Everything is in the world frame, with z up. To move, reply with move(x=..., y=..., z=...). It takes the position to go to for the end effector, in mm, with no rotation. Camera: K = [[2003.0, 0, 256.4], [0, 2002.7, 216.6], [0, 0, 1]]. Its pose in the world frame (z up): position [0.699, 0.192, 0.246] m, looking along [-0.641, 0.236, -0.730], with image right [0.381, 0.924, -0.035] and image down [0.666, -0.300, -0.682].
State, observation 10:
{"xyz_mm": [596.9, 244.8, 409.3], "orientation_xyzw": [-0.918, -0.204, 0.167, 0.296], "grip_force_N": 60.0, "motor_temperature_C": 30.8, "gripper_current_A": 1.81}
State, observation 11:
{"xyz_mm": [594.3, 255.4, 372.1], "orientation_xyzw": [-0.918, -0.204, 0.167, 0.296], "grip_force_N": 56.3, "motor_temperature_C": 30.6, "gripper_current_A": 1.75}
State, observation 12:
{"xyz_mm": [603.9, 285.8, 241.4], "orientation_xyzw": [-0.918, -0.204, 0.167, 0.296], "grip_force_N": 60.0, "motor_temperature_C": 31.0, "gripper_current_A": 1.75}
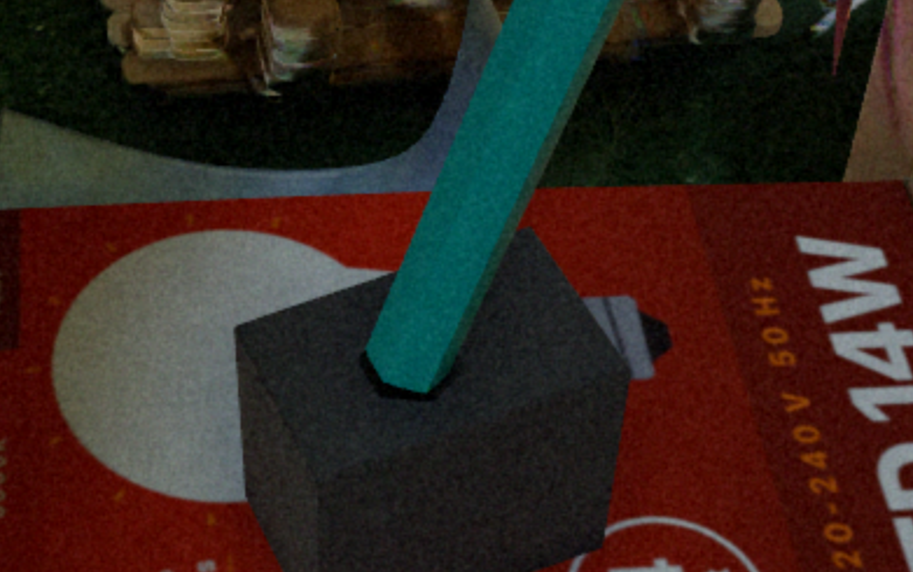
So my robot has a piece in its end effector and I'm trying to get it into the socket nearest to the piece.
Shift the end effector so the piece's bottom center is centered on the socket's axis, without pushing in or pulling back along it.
move(x=602.1, y=287.3, z=241.4)
